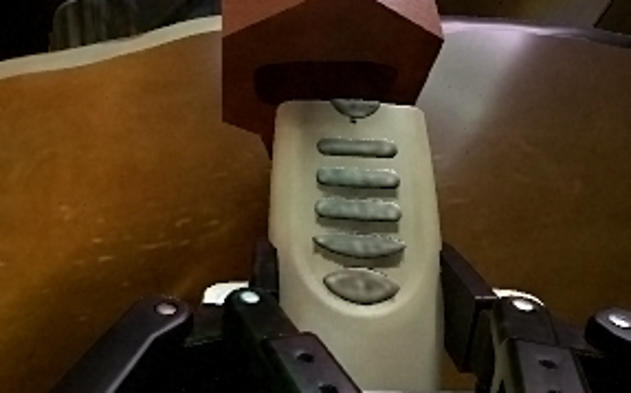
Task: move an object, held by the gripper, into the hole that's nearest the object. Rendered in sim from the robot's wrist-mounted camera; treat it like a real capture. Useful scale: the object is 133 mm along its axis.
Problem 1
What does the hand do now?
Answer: Swing the object's back end 5 deg to the right and 4 deg nearer to the camera, pivoting on its leading end. Shift the object 0.66 cm to the left and 0.44 cm further from the camera. Then guide it straight in.

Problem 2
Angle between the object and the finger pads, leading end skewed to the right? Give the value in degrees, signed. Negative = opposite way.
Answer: 1
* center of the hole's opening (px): (323, 85)
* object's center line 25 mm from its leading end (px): (349, 182)
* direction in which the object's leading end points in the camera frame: [0.04, -0.92, 0.39]
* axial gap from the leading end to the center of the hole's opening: 1.92 cm
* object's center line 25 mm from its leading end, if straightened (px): (355, 179)
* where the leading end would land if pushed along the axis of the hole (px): (341, 74)
